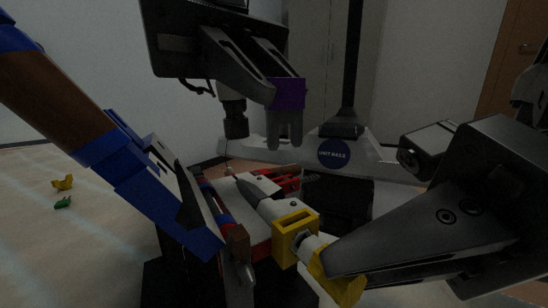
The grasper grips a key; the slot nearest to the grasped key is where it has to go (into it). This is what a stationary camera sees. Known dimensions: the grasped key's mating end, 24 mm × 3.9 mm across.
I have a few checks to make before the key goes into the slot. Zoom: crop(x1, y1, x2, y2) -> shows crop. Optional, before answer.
crop(180, 20, 430, 270)
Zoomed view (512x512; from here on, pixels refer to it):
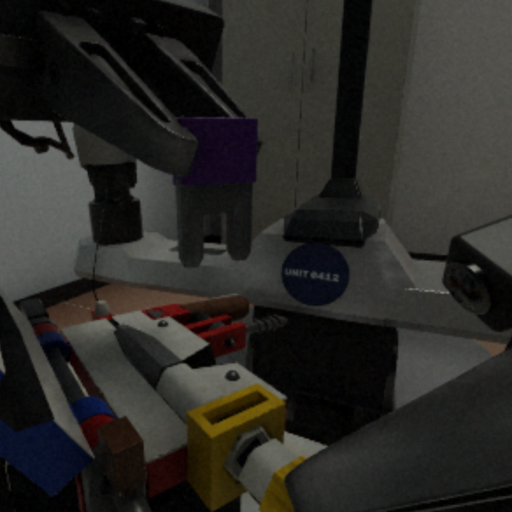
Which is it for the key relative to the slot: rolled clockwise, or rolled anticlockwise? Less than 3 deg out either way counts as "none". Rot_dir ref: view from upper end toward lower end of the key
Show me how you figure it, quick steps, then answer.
Across its lower end, its midline runs from [183, 268] to [246, 258]
Matched to the slot, that would run from [185, 269] to [243, 257]
So it's rolled about 8° clockwise
So: Clockwise
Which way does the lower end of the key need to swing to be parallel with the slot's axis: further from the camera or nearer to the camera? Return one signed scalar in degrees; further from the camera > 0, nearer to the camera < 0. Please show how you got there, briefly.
If it were straight, the key would be seen about 75° from end-on
It's seen about 75° from end-on
Its upper end leans 75 - 75 = 0°
So: 0
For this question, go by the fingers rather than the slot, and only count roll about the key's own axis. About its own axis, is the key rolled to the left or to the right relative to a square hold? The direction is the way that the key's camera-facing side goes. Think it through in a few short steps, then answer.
Across its lower end, its midline runs from [183, 268] to [246, 258]
Square in the fingers, that would run from [188, 270] to [240, 257]
So it's rolled about 15° to the left
So: Left
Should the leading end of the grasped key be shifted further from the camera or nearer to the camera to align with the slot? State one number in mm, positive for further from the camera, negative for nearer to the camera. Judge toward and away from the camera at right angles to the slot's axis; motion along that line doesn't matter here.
-3.1
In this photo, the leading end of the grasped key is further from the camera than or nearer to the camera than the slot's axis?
Further
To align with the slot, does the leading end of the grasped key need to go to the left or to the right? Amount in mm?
Right, 7.1 mm
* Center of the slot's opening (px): [236, 406]
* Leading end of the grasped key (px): [215, 263]
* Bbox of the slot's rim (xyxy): [201, 390, 269, 425]
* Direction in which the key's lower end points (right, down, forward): [0.03, 0.96, 0.29]
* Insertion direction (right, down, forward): [0.02, 0.96, 0.28]
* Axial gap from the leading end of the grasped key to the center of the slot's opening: 50.5 mm
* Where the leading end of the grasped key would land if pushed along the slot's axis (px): [216, 400]
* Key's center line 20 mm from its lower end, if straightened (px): [215, 199]
